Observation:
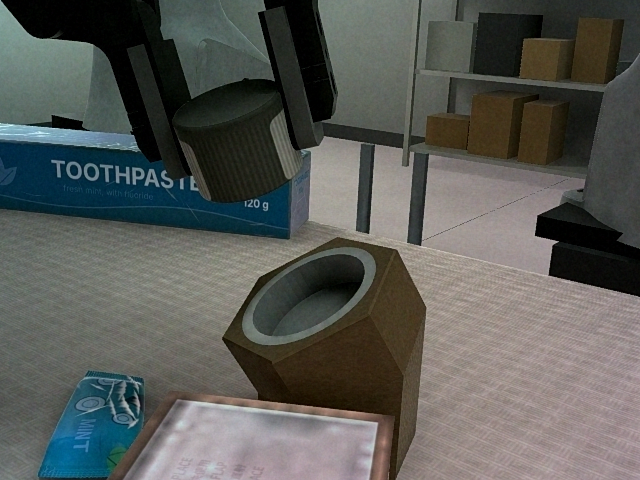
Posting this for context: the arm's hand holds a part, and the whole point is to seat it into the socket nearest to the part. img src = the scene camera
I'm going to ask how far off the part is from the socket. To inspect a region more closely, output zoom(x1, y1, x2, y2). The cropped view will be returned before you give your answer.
zoom(100, 80, 440, 420)
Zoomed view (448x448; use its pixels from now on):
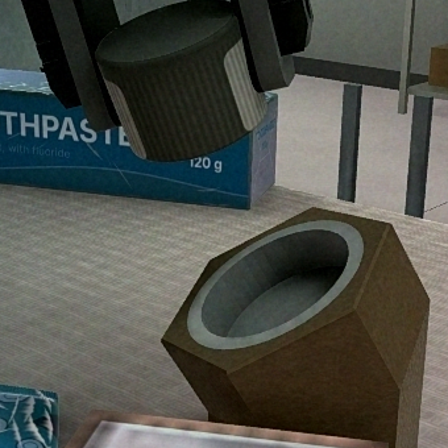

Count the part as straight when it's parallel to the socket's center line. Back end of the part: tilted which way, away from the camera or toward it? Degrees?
Toward the camera, 6°

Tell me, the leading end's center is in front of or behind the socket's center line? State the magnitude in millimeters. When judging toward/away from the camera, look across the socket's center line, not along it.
14.8 mm behind

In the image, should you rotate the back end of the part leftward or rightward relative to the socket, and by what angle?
Leftward, 10°

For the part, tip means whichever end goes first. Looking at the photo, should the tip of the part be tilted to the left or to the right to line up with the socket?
To the right.
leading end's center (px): (199, 126)
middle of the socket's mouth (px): (273, 281)
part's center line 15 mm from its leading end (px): (177, 63)
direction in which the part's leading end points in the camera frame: [0.26, 0.82, 0.51]
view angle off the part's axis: 66 degrees
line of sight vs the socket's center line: 62 degrees

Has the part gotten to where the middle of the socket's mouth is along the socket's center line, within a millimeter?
no
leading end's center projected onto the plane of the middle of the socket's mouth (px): (270, 247)
